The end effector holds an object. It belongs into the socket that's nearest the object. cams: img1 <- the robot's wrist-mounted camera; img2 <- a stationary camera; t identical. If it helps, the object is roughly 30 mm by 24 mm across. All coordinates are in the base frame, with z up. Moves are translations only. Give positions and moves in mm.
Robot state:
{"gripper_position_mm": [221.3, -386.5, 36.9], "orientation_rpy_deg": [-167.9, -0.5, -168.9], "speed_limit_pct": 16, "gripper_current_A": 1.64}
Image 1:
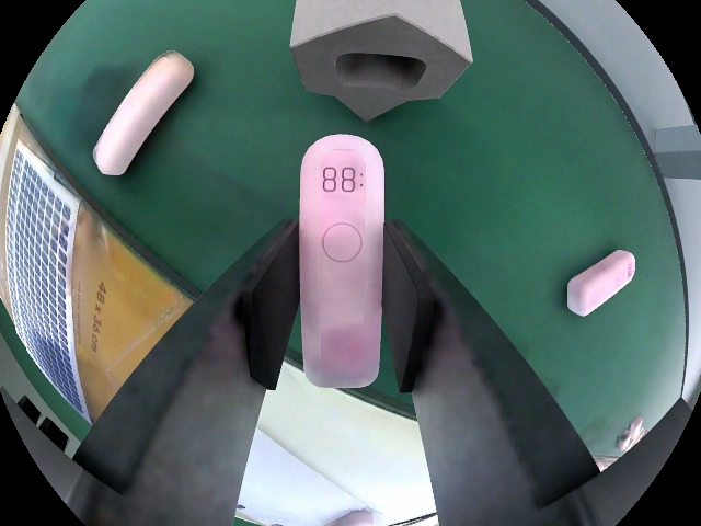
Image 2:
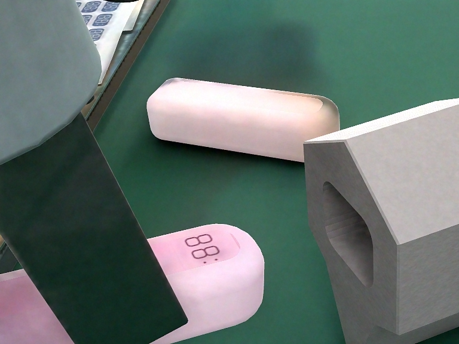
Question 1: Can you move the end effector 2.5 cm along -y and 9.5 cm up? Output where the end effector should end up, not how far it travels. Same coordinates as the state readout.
[221.3, -411.5, 131.9]

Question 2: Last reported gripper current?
1.64 A
